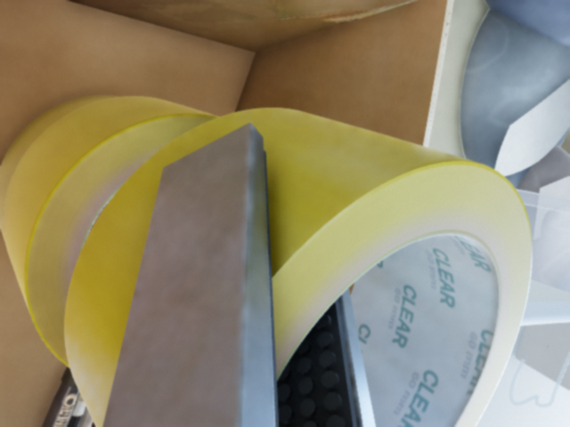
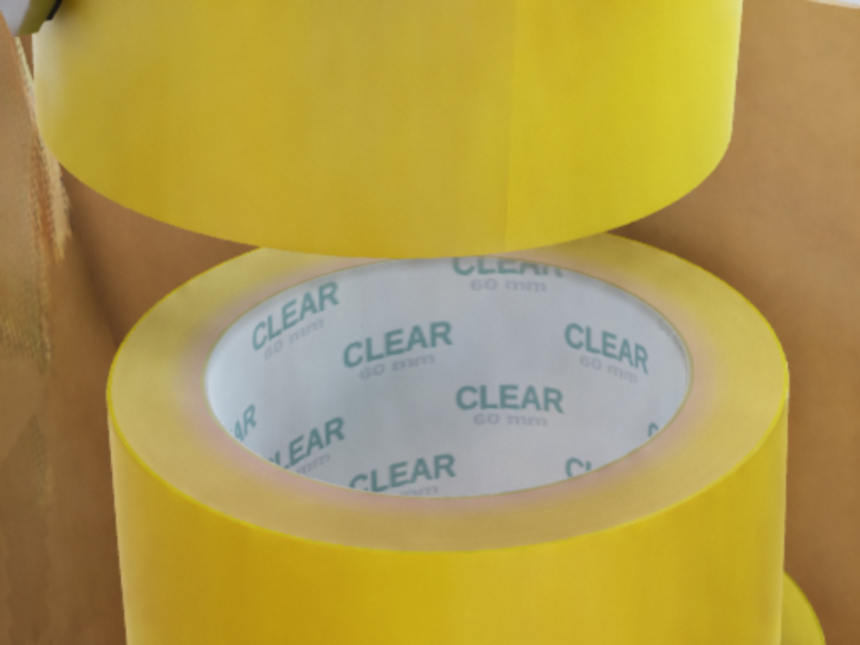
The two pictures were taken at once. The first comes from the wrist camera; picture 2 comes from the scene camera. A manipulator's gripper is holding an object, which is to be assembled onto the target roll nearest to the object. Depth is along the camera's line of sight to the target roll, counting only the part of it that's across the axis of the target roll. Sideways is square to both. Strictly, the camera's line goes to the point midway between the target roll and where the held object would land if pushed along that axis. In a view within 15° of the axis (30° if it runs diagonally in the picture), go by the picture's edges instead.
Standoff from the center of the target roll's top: 49 mm
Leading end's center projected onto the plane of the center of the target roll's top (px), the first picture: [191, 236]
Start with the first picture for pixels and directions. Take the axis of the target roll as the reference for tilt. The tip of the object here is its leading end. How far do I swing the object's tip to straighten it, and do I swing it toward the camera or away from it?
3°, away from the camera
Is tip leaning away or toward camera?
toward
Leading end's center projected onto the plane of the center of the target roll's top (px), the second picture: [392, 360]
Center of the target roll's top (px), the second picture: [446, 368]
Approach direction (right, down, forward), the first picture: [-0.57, -0.30, 0.77]
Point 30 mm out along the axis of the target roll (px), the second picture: [443, 215]
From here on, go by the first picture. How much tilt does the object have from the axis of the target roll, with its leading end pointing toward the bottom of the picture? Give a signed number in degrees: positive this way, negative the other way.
0
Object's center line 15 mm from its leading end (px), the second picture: [386, 25]
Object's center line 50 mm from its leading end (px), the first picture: [362, 374]
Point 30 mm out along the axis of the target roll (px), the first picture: [221, 290]
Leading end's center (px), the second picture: [384, 107]
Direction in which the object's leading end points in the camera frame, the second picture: [-0.03, 0.89, 0.46]
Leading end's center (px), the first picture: [253, 286]
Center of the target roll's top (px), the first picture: [187, 260]
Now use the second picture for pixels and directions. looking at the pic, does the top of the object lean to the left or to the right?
right
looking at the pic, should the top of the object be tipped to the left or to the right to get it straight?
left
